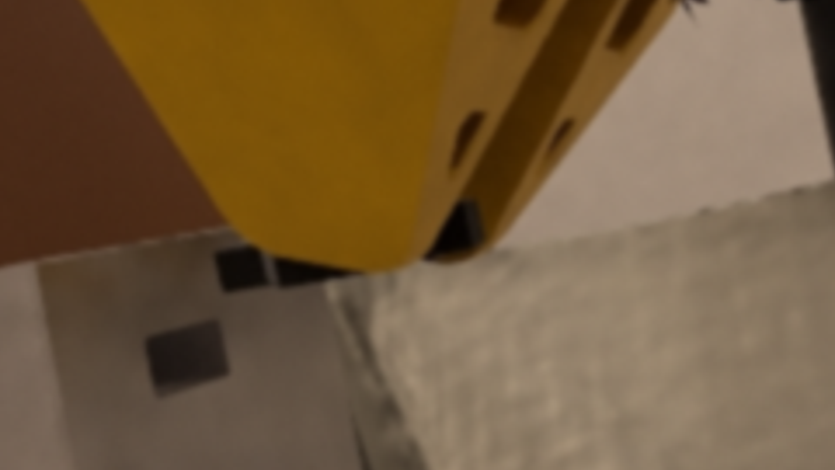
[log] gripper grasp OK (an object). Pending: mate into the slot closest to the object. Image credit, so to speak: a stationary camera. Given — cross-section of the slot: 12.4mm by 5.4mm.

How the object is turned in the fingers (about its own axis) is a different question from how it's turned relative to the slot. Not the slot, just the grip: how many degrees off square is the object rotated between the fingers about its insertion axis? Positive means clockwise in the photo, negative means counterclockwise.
-5°
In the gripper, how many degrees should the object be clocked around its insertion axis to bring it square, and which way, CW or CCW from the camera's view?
5° CW
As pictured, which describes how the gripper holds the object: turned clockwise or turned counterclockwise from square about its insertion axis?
It's held turned counterclockwise from square.
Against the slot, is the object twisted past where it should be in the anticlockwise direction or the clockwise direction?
anticlockwise
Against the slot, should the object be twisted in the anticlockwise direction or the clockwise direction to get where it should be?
clockwise
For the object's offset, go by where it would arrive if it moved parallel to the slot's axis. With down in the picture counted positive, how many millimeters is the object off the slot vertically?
-7 mm
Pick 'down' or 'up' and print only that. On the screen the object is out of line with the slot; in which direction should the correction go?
down
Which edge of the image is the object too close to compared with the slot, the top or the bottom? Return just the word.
top
